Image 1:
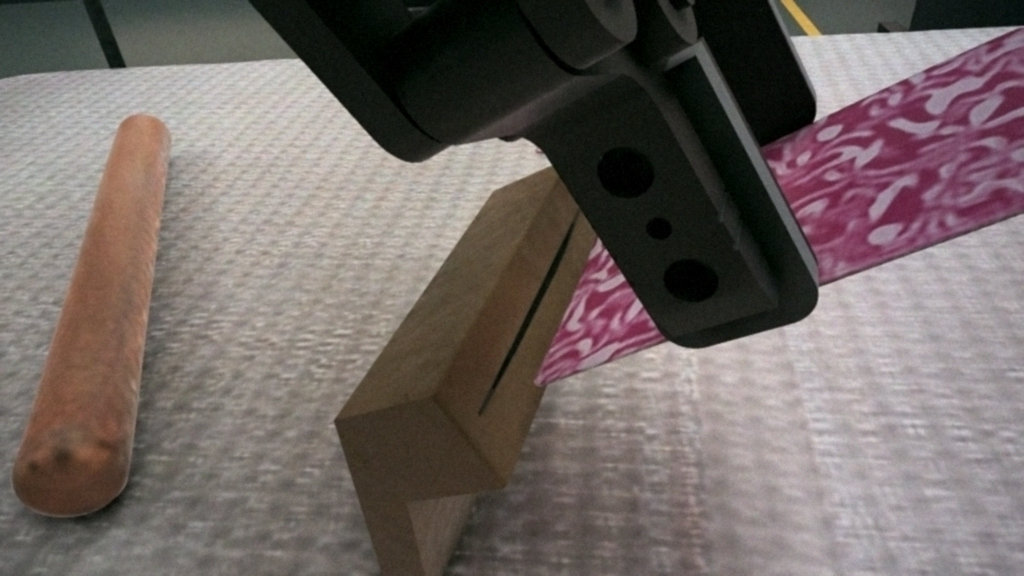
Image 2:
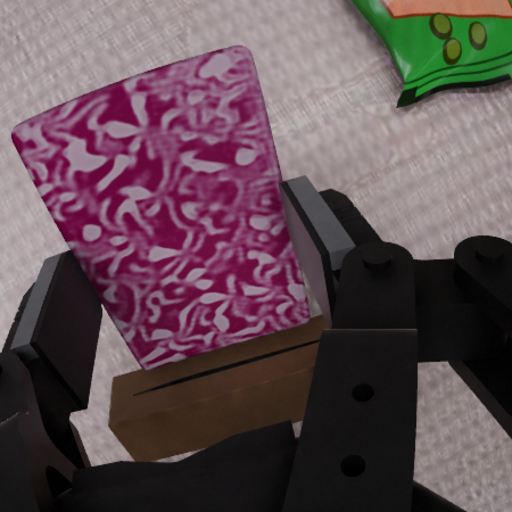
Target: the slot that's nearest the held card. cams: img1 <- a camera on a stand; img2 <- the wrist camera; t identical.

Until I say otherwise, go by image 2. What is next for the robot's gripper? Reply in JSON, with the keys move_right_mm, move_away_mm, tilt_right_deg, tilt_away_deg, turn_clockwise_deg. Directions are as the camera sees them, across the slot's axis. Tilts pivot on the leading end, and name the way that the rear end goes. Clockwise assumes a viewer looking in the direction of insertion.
{"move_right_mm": 0.1, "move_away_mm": -2.4, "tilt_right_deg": 1, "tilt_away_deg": 6, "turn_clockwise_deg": 0}
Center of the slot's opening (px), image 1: (540, 296)
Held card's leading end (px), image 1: (571, 296)
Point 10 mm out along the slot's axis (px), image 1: (580, 283)
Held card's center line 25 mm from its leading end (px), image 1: (677, 251)
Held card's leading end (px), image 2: (226, 346)
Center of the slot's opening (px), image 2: (233, 365)
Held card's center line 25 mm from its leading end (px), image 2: (203, 290)
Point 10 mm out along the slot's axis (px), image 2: (225, 343)
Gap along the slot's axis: 6.3 mm
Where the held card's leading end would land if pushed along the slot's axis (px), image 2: (231, 360)
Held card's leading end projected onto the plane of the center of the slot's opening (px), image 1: (546, 303)

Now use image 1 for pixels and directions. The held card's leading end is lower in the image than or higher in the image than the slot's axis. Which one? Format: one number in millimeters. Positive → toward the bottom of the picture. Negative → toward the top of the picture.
1.9
